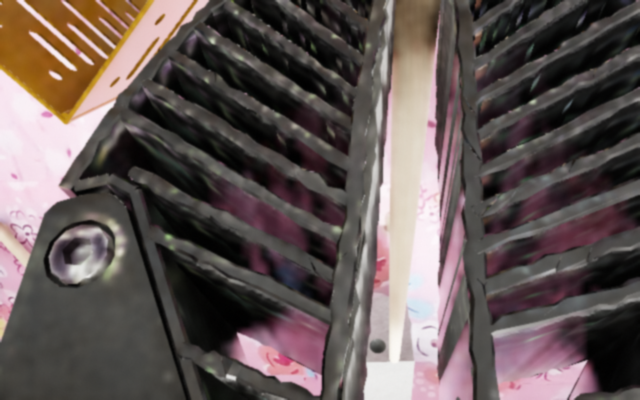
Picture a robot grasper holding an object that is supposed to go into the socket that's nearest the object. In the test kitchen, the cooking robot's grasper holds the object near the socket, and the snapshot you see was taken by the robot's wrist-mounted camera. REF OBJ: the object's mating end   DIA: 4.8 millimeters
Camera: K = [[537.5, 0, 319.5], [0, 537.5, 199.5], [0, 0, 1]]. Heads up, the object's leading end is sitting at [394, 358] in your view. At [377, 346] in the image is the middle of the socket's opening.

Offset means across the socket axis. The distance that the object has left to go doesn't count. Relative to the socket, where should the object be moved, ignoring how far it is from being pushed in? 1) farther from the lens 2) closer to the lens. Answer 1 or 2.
1

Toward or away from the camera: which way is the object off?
Toward the camera

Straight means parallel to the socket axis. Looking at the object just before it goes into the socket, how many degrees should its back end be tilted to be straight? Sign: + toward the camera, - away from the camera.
-13°

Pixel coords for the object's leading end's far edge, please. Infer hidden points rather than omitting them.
[394, 353]

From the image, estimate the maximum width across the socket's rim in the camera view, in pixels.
16

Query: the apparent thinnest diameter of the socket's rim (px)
15

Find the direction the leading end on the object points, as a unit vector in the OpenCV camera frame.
[0.10, 0.52, 0.85]

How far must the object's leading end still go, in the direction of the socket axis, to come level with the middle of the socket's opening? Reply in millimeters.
3.2 mm

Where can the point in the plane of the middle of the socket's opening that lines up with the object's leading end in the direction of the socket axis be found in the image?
[394, 362]

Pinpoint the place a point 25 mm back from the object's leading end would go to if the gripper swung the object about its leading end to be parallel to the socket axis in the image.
[395, 328]
